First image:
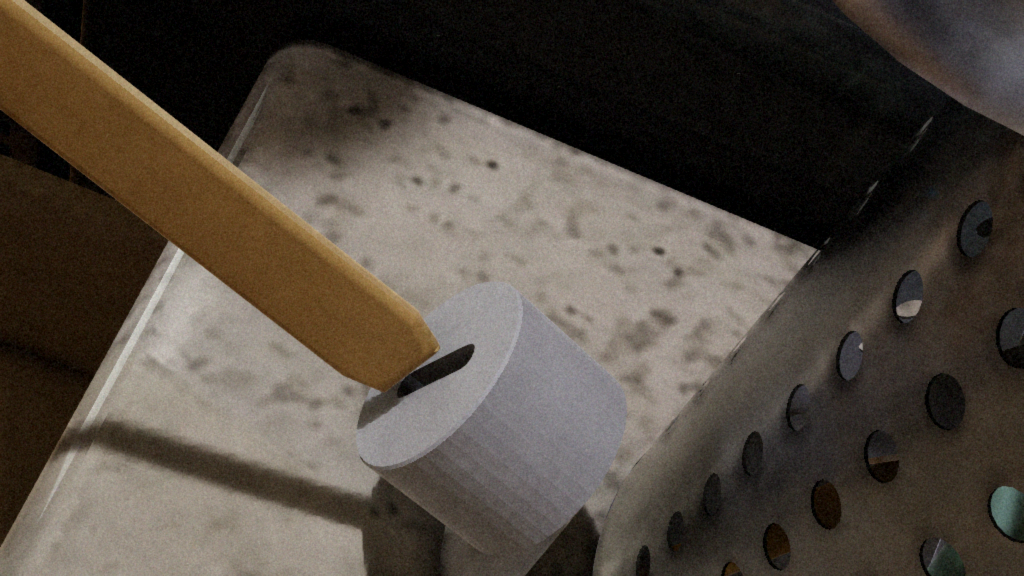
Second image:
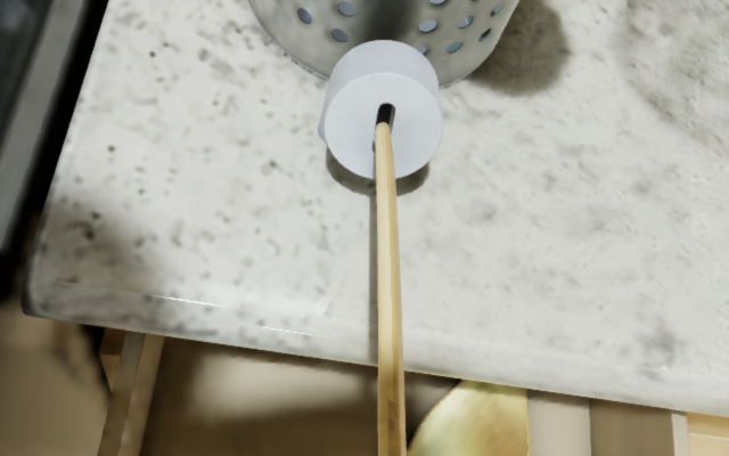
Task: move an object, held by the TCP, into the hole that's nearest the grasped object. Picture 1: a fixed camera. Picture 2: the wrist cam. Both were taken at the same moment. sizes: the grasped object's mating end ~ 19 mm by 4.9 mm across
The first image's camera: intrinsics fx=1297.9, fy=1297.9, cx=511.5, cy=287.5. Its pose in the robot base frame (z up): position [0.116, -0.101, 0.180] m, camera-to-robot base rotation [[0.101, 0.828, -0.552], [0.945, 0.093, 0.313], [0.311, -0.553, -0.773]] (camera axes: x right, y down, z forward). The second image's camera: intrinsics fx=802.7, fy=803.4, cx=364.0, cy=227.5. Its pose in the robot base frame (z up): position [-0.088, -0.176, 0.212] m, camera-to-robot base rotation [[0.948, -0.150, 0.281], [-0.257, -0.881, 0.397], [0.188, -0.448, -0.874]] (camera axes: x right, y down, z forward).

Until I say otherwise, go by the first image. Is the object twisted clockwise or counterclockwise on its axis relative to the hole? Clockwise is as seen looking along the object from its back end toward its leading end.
counterclockwise

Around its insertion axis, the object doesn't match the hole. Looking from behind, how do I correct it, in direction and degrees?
Clockwise by 16°

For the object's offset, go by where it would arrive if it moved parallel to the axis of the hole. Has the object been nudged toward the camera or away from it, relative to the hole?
Away from it

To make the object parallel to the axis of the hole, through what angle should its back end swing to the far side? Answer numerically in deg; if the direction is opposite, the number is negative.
0

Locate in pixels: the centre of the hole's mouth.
(435, 370)

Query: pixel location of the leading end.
(412, 369)

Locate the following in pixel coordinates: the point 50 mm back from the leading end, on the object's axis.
(191, 188)

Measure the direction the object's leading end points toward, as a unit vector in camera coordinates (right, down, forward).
[0.68, 0.61, 0.42]

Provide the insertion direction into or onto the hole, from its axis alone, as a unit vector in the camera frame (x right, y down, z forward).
[0.67, 0.61, 0.43]

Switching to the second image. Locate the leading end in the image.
(384, 140)

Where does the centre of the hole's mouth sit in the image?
(383, 129)

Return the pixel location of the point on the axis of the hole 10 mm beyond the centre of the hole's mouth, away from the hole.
(383, 143)

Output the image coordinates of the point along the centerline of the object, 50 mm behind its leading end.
(384, 225)

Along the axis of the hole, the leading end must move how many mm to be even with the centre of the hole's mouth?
2.9 mm

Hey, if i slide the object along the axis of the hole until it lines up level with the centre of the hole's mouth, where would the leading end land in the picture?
(384, 136)

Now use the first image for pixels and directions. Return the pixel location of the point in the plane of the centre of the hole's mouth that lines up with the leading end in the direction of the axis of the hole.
(424, 379)

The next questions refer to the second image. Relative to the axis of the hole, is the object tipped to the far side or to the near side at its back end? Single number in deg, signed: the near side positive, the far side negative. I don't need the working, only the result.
0
